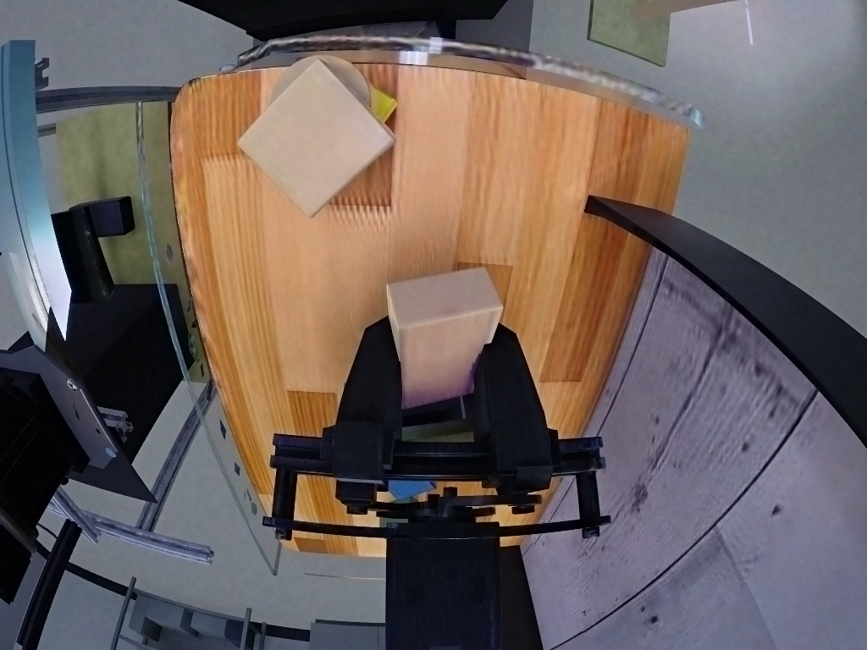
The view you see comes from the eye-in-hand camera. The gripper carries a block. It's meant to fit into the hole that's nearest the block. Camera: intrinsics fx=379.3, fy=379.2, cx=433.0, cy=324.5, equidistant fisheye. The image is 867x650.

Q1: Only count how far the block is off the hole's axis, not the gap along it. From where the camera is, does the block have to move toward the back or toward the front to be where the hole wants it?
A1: front
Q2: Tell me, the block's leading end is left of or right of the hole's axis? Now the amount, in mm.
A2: Right, 5 mm
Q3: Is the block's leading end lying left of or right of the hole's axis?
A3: Right
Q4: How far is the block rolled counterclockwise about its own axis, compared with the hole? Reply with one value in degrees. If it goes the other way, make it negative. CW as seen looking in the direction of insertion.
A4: 8
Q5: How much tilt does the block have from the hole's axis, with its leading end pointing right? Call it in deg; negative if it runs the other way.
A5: -8
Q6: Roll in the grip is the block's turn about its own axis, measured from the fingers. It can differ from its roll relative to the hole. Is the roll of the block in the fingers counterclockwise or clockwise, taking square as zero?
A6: Counterclockwise
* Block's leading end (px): (433, 385)
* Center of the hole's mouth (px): (426, 404)
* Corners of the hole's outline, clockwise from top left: (388, 390), (459, 380), (465, 418), (391, 428)
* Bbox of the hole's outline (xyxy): [388, 380, 465, 428]
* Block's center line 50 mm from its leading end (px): (441, 315)
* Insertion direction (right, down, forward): [0.09, 0.53, 0.84]
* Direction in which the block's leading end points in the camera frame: [-0.05, 0.54, 0.84]
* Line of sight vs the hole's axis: 21°
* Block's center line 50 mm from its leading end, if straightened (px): (418, 317)
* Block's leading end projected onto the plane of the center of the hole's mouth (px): (434, 391)
